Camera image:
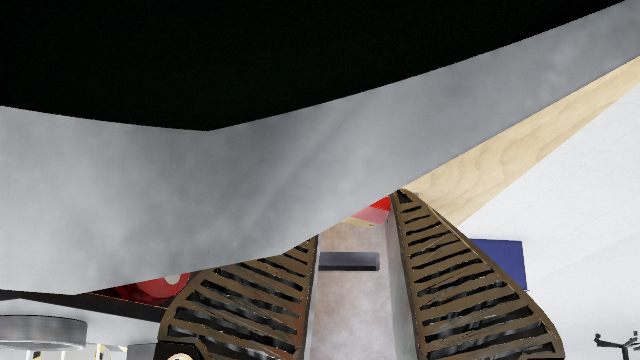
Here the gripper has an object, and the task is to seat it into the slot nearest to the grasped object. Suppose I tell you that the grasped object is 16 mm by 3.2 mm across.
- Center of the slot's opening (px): [345, 261]
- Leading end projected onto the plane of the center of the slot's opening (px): [349, 229]
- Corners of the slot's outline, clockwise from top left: [311, 251], [379, 252], [379, 271], [311, 270]

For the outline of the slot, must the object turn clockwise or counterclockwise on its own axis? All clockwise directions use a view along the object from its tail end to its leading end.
Counterclockwise
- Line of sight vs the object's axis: 11 deg

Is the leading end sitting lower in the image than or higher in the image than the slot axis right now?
Higher

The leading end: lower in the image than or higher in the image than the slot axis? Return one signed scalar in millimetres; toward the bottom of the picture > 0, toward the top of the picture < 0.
-8.8
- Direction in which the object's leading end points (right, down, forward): [-0.01, 0.24, 0.97]
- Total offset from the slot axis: 8.8 mm
